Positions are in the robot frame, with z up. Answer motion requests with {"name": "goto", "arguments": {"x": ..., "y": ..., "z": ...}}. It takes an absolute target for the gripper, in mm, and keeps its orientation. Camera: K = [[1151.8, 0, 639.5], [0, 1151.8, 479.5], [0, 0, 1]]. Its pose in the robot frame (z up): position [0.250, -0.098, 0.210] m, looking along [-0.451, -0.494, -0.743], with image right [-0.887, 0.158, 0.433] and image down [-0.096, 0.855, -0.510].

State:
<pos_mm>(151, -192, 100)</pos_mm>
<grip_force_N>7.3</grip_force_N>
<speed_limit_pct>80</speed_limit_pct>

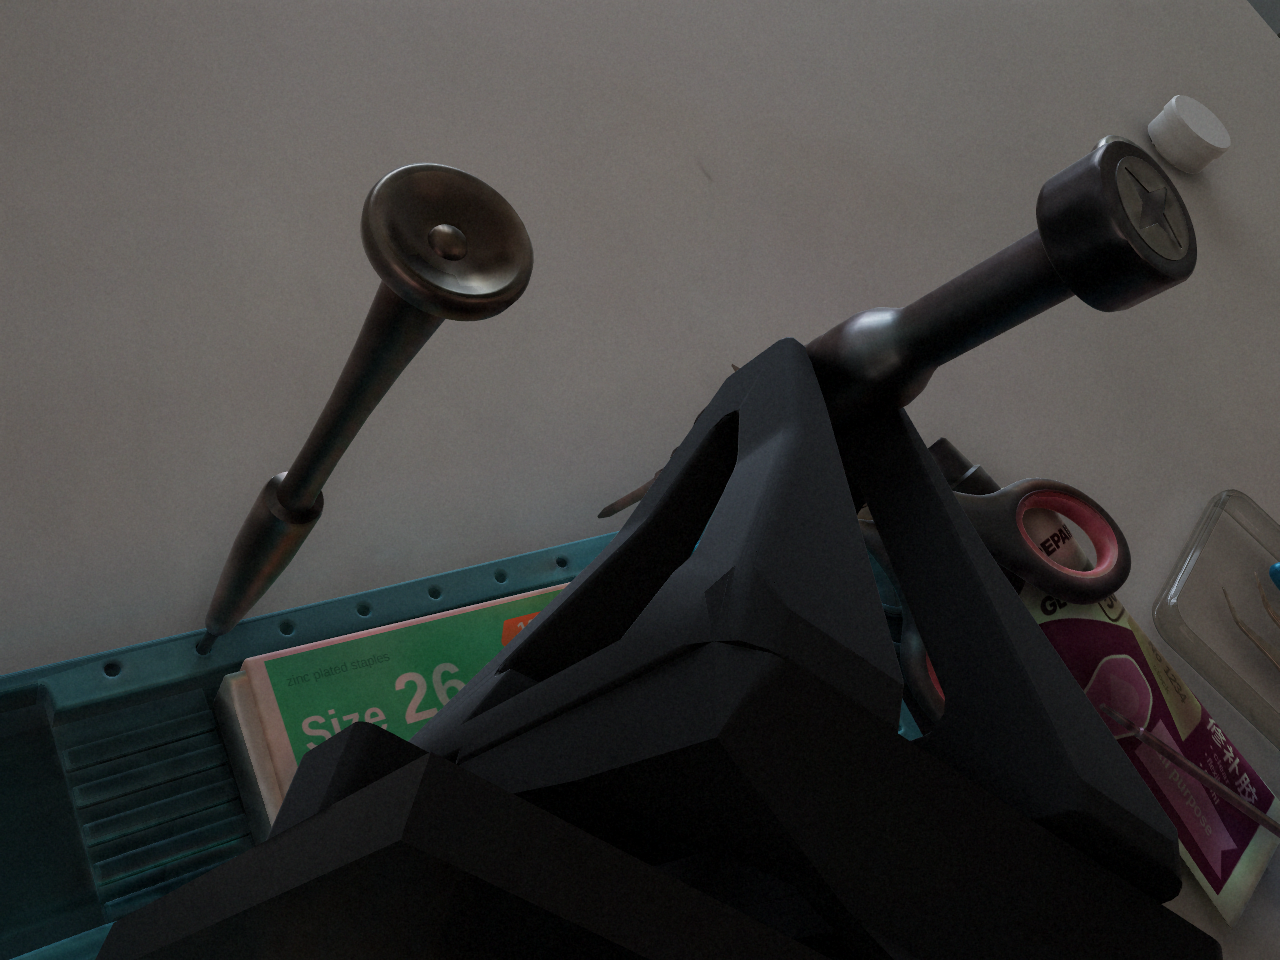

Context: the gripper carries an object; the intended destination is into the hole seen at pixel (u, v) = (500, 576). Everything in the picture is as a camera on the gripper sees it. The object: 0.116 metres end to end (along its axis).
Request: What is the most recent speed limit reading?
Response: 80%

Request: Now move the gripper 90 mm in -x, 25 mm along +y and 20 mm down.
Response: {"name": "goto", "arguments": {"x": 61, "y": -167, "z": 80}}

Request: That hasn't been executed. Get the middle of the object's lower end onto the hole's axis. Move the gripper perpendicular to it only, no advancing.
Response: {"name": "goto", "arguments": {"x": 159, "y": -194, "z": 100}}
